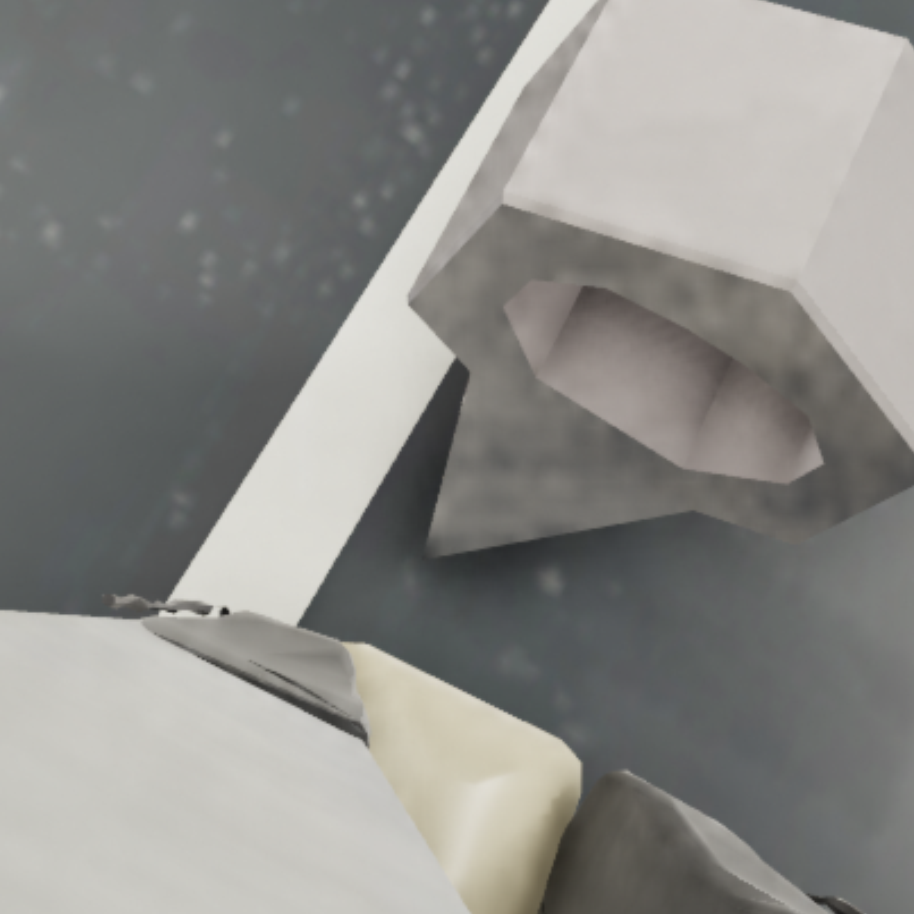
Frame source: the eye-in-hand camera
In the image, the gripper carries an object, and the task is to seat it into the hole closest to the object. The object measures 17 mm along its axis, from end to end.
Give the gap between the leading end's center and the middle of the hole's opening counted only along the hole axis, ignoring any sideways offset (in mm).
22.1 mm

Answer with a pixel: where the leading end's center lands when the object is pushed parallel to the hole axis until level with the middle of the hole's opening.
[619, 363]

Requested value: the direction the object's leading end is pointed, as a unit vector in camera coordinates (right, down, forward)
[0.32, -0.80, 0.51]

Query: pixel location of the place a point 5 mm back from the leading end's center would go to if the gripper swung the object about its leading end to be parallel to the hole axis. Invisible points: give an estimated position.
[412, 785]

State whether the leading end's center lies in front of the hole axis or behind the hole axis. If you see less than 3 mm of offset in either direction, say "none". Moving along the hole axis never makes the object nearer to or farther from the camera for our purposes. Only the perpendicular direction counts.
none

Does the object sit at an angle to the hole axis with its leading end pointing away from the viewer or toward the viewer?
away

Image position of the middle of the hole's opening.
[659, 387]

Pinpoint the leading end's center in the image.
[454, 700]

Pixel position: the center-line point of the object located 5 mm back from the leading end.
[420, 787]

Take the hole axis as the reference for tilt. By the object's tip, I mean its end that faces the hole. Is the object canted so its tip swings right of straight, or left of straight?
Left

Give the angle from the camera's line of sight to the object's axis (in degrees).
70 deg

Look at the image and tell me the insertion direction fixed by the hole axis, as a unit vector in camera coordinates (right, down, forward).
[0.40, -0.78, 0.48]
